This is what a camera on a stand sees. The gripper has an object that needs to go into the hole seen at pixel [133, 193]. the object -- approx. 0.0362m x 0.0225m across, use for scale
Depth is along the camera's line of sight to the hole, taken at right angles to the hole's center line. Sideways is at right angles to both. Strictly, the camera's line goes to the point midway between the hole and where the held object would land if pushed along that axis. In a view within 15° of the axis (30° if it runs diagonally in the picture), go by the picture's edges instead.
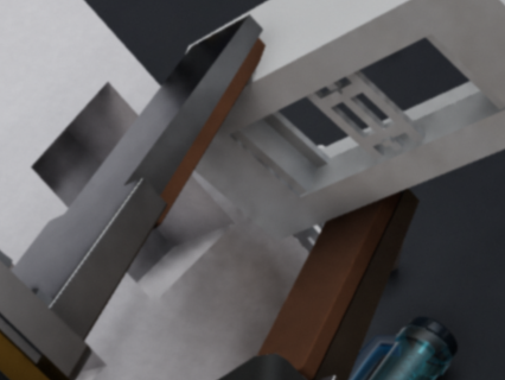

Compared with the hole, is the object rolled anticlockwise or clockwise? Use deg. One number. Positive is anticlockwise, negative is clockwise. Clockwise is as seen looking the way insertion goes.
13
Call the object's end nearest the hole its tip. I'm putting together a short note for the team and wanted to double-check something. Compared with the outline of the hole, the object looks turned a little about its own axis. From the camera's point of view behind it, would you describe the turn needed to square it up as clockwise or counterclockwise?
Clockwise
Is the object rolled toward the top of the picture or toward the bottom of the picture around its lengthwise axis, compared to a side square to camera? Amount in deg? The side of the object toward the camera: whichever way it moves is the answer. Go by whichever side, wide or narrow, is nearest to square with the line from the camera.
31° down
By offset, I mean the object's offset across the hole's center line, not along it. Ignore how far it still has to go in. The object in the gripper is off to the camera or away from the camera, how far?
Away from the camera, 15 mm.
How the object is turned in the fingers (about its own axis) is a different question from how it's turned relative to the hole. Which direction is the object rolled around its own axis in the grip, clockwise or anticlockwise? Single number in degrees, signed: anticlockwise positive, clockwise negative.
6
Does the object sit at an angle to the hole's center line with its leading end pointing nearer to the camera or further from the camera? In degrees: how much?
15° nearer
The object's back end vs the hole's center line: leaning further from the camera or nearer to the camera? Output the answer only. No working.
further
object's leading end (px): [232, 146]
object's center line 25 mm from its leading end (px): [321, 103]
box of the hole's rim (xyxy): [26, 81, 234, 307]
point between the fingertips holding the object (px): [303, 126]
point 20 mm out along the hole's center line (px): [177, 171]
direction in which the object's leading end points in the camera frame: [-0.60, 0.31, 0.73]
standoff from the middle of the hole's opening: 18 mm
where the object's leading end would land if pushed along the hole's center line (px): [190, 166]
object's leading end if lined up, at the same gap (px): [172, 174]
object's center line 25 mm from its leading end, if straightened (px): [297, 114]
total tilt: 15°
